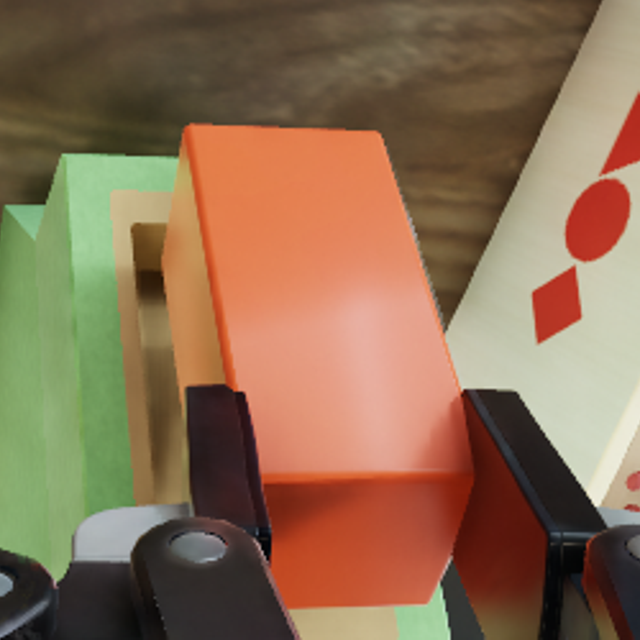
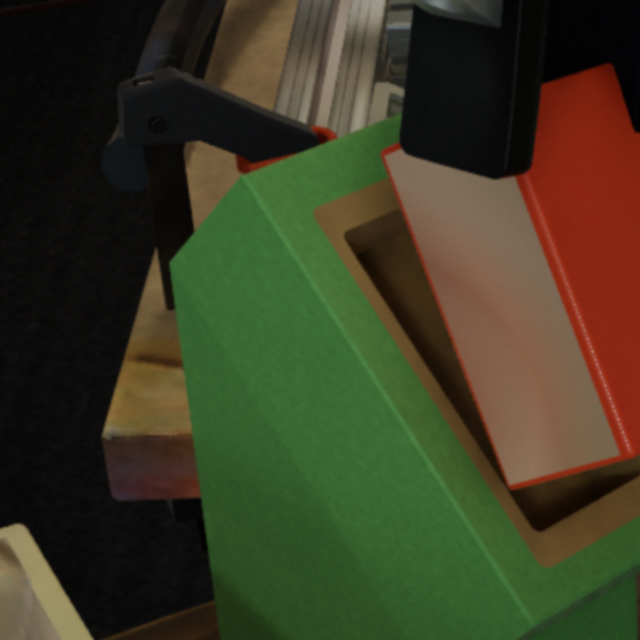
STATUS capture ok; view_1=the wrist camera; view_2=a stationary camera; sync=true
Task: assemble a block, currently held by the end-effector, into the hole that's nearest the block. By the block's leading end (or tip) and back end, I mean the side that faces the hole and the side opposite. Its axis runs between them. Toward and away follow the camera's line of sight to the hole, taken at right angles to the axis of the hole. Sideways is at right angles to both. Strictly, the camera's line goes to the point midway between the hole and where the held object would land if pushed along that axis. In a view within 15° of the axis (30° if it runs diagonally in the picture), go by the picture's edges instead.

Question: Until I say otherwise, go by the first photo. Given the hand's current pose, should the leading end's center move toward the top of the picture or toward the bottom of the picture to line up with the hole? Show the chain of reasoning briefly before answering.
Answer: Leading end at (282, 419), hole at (245, 403)
Gap along the axis ≈ 9.8 mm
Pushed straight in, it lands at (263, 442)
Its miss has a component of 37.7 px toward the bottom of the picture
Scale that way ≈ 6.39 px/mm
Offset = 37.7 / 6.39 = 5.9 mm
Final answer: up

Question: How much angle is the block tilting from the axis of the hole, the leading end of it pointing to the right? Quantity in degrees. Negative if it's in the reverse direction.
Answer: 4

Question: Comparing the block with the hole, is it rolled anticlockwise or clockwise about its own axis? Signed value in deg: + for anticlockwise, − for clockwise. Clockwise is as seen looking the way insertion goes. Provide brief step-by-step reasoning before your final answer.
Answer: Across its leading end, its midline runs from (181, 419) to (381, 418)
Matched to the hole, that would run from (181, 422) to (380, 415)
So it's rolled about 2° clockwise
Final answer: -2

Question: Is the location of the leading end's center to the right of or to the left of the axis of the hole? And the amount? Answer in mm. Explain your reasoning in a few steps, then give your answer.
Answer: Leading end at (282, 419), hole at (245, 403)
Gap along the axis ≈ 9.8 mm
Pushed straight in, it lands at (263, 442)
Its miss has a component of 16.6 px to the right
Scale that way ≈ 6.51 px/mm
Offset = 16.6 / 6.51 = 2.5 mm
Final answer: right, 2.5 mm

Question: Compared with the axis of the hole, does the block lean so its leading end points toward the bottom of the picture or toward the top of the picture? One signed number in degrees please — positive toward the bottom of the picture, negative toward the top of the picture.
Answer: 15

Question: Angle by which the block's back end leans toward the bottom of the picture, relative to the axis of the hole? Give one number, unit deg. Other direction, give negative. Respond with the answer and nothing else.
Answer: -15
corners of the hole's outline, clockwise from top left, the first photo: (130, 222), (313, 227), (374, 604), (164, 613)
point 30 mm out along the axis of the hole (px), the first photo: (307, 320)
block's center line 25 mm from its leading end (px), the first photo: (320, 303)
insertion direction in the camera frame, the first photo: [-0.23, 0.50, 0.84]
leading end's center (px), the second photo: (500, 298)
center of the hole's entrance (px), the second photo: (499, 351)
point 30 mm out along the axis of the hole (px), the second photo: (592, 267)
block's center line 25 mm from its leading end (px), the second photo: (603, 261)
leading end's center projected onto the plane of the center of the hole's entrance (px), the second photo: (471, 325)

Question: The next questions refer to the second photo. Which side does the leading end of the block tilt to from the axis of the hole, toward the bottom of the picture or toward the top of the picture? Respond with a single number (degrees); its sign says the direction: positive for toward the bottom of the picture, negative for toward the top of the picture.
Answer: -16

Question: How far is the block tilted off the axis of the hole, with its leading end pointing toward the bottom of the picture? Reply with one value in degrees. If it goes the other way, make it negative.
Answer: -16
